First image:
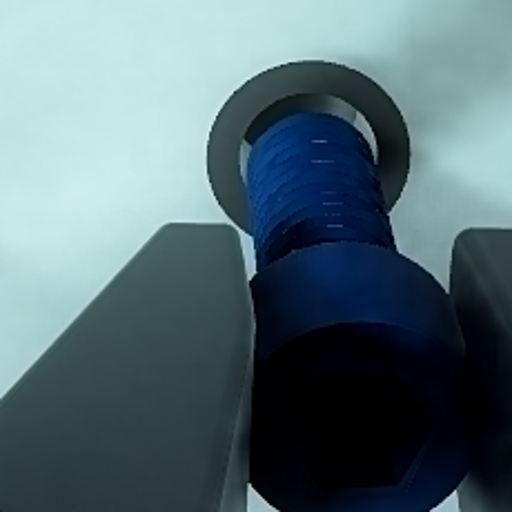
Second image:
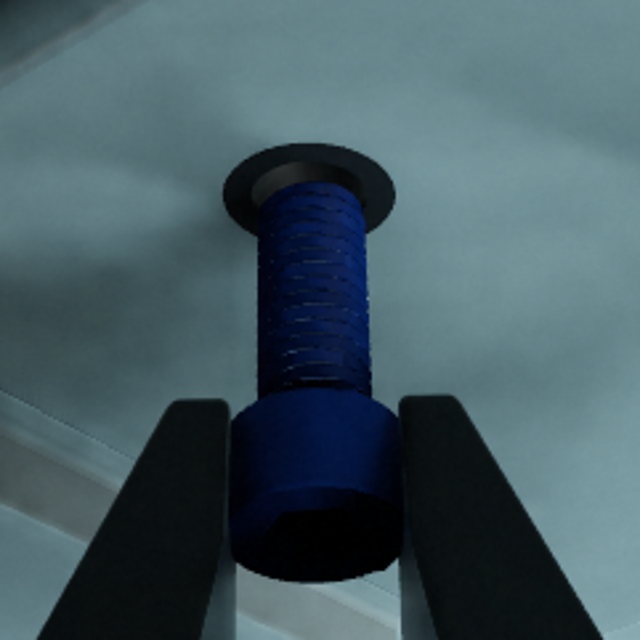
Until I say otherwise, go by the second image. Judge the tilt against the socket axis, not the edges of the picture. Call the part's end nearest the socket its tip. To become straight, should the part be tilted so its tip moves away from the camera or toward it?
It should be tilted so its tip moves toward the camera.
